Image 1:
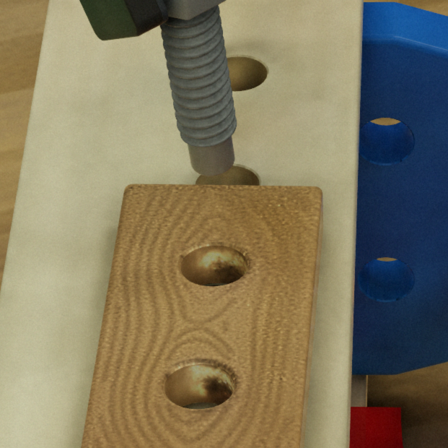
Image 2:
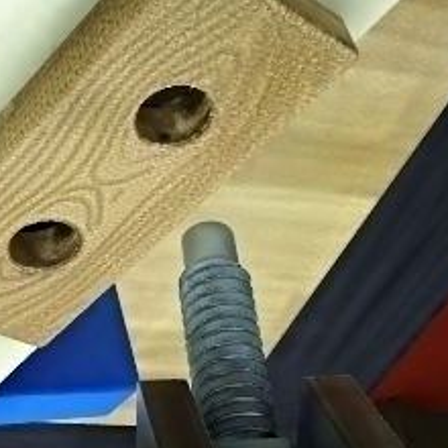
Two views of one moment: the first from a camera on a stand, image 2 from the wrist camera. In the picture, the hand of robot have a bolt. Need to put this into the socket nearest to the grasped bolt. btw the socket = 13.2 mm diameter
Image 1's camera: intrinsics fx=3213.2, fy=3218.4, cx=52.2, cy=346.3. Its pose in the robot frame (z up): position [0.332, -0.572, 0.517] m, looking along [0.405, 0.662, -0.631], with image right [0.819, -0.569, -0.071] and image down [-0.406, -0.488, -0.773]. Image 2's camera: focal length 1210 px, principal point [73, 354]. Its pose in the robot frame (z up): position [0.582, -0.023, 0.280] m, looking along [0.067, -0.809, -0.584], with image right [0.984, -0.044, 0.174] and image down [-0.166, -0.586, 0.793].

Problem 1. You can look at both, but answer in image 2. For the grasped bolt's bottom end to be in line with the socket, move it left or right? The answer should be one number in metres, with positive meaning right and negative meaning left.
0.0009

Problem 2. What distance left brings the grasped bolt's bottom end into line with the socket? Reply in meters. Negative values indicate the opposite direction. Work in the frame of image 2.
-0.0009

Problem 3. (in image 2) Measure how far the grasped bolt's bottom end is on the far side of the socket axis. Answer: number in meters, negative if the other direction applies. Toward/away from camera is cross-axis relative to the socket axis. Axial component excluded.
0.0018

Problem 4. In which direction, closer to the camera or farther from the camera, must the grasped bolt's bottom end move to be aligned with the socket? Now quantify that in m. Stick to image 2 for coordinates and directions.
closer, 0.0018 m

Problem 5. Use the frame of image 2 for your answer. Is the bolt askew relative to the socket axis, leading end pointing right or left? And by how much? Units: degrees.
right, 7 degrees

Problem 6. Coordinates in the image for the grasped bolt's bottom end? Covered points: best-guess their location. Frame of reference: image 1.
[213, 162]

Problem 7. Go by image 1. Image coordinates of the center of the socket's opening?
[214, 263]

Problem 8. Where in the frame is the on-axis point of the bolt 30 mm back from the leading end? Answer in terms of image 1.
[193, 40]

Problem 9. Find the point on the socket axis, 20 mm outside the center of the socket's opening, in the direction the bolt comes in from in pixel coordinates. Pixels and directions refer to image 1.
[209, 181]

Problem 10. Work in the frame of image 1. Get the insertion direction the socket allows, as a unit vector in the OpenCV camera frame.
[0.07, 0.77, 0.63]

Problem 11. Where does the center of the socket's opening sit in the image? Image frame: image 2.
[173, 117]

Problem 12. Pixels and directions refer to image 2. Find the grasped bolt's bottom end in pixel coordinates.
[207, 236]

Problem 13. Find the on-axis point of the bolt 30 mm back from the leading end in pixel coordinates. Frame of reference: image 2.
[231, 395]

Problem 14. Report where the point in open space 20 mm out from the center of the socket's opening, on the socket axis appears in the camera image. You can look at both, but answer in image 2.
[201, 202]

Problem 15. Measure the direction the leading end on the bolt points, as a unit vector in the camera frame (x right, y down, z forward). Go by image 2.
[-0.06, -0.82, 0.57]

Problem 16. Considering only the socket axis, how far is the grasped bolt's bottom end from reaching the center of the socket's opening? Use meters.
0.0257 m

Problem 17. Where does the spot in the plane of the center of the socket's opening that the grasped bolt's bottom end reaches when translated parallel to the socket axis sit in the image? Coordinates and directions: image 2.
[171, 126]

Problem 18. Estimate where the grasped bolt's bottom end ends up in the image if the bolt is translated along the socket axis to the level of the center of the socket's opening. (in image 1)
[218, 269]

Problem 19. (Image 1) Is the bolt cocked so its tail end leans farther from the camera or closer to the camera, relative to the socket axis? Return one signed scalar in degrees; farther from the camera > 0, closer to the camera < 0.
-5

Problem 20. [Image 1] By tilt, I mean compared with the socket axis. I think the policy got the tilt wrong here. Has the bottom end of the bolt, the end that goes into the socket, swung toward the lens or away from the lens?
away

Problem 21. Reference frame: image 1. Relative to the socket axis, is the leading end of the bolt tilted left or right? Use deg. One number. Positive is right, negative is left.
5

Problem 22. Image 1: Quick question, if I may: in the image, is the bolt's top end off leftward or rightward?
It is off 5° leftward.
